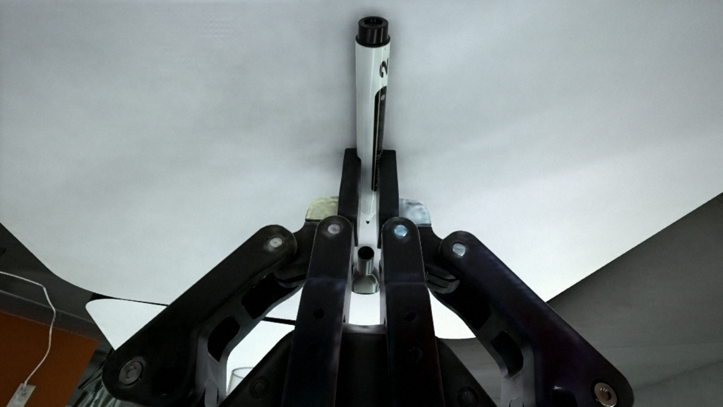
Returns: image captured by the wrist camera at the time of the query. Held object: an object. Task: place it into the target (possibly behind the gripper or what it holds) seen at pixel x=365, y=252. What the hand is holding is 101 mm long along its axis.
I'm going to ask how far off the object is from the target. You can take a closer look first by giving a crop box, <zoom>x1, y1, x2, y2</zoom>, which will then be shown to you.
<zoom>320, 190, 420, 290</zoom>
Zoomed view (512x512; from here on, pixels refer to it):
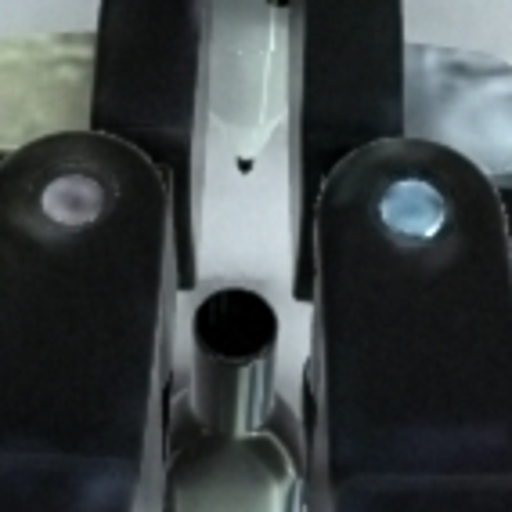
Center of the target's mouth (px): x=235, y=322
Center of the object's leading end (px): x=244, y=176
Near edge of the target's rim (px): x=234, y=356
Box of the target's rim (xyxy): [197, 290, 273, 356]
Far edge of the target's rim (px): x=237, y=290
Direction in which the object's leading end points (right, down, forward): [0.00, 0.64, 0.77]
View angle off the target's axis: 31.9 degrees
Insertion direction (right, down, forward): [-0.01, 0.65, 0.76]
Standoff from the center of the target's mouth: 25.2 mm
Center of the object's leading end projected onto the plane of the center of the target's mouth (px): x=238, y=308
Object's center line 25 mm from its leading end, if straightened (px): x=252, y=13
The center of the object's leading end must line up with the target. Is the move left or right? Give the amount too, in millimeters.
Left, 0.3 mm
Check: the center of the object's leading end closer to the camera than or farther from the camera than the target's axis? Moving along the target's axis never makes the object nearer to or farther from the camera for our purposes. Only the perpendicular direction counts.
Farther
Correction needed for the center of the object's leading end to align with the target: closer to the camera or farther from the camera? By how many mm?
Closer, 1.9 mm
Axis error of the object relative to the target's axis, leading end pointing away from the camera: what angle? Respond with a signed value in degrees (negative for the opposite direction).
0.7
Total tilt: 0.9 degrees
